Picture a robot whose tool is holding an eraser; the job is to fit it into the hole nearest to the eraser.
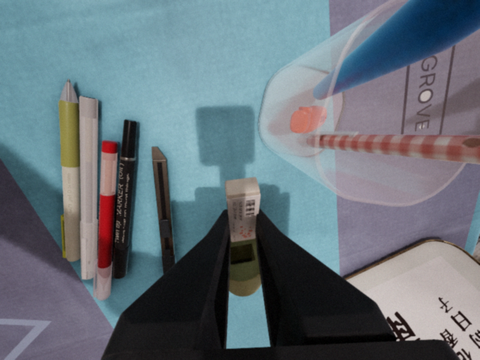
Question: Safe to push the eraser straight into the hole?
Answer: Not yet. Shift the eraser 2 mm left and 3 mm to the near side. Then push it straight in.

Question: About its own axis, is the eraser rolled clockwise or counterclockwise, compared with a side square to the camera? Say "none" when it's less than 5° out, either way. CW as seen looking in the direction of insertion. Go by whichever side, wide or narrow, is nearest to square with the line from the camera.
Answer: Counterclockwise

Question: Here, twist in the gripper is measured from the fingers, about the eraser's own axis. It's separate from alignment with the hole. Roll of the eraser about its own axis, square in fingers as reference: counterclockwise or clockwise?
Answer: Counterclockwise

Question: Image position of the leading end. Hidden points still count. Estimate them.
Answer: [242, 234]

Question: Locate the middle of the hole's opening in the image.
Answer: [241, 253]

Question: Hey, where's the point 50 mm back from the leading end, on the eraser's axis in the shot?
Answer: [242, 186]

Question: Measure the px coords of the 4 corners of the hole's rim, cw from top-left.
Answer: [227, 247], [252, 243], [255, 260], [229, 265]

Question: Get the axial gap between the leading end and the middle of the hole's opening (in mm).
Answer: 27 mm

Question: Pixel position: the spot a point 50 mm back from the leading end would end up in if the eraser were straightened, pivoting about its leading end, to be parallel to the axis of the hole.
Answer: [239, 186]

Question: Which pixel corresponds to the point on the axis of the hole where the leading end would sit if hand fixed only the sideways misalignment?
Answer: [240, 238]

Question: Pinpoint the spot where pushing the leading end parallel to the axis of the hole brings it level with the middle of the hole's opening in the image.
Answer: [243, 250]
